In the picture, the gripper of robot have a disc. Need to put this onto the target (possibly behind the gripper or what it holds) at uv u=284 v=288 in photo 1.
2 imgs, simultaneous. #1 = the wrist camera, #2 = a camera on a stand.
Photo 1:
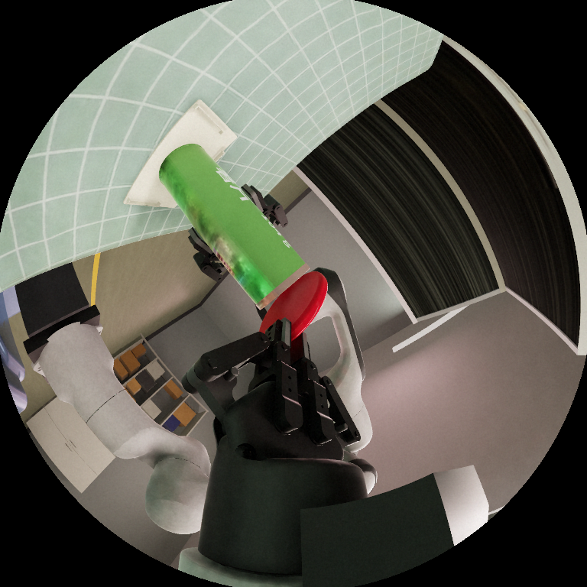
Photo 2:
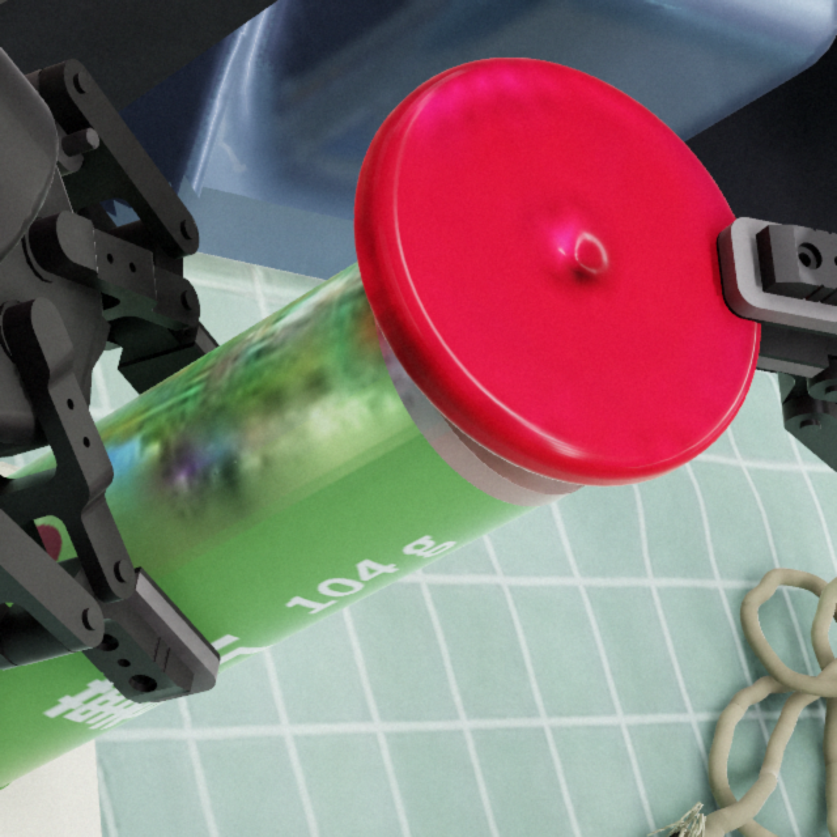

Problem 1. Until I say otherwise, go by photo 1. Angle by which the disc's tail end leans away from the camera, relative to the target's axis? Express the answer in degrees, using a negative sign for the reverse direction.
+13.7
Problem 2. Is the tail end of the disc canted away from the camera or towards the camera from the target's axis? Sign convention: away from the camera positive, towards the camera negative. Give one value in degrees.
+13.7
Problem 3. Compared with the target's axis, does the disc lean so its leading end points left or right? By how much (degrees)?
left, 9.2 degrees
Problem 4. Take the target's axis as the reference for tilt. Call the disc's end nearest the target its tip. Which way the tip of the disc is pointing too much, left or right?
It points too much to the left.
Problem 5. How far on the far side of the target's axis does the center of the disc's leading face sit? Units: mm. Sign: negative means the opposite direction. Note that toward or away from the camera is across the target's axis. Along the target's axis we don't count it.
+4.1
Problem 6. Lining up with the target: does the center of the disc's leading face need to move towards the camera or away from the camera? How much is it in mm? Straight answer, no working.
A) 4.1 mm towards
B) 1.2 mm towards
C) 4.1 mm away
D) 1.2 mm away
A
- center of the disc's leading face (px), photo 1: [286, 305]
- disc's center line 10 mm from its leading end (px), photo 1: [293, 310]
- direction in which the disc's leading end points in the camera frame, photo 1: [-0.72, -0.62, -0.32]
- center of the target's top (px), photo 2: [507, 349]
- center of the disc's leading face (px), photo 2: [548, 279]
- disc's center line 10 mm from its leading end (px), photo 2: [573, 259]
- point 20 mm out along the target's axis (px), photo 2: [575, 311]
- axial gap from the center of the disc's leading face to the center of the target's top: 14.5 mm
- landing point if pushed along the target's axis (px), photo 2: [499, 307]
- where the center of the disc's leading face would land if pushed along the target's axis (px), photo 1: [277, 294]
